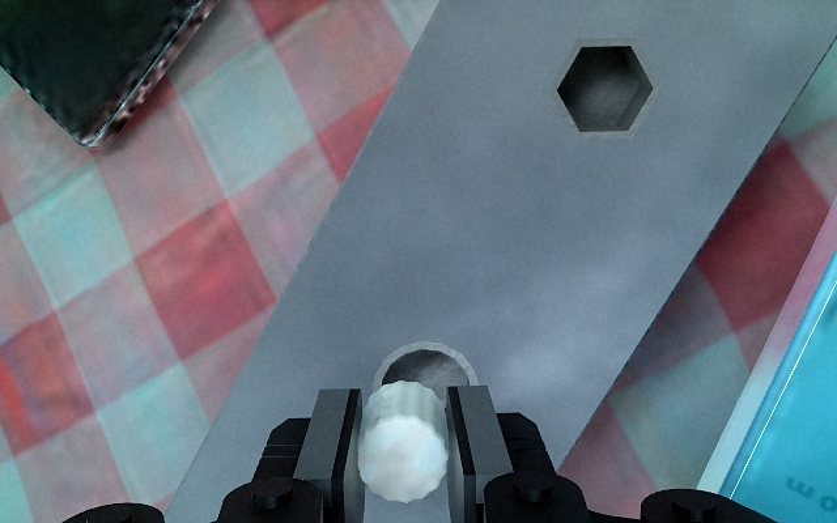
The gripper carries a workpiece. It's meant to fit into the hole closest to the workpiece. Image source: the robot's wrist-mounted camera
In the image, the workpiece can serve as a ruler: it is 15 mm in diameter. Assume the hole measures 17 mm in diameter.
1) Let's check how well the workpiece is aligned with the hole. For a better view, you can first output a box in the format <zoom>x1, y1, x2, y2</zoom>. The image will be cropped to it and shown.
<zoom>270, 260, 500, 490</zoom>
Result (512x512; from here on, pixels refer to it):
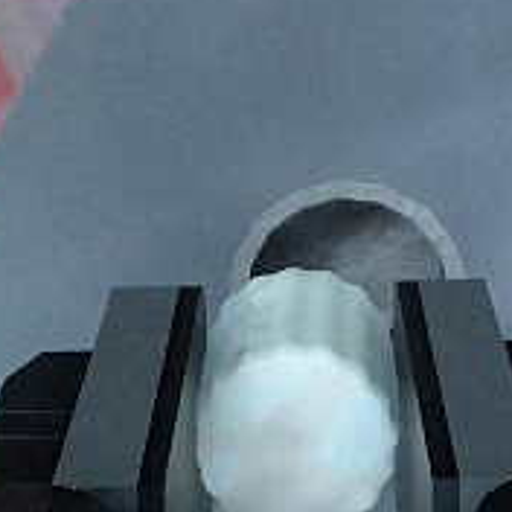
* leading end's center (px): [300, 357]
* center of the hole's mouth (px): [347, 293]
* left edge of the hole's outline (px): [246, 289]
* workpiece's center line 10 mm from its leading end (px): [298, 402]
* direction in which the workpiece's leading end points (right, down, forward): [0.00, -0.16, 0.99]
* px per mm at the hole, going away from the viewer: 10.9
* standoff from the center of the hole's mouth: 14.3 mm
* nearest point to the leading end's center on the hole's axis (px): [346, 361]
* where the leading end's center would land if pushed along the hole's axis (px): [304, 290]
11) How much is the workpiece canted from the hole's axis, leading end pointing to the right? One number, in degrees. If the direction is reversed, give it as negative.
0
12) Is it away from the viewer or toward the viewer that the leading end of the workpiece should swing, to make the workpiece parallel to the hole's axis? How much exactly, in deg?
4 deg toward
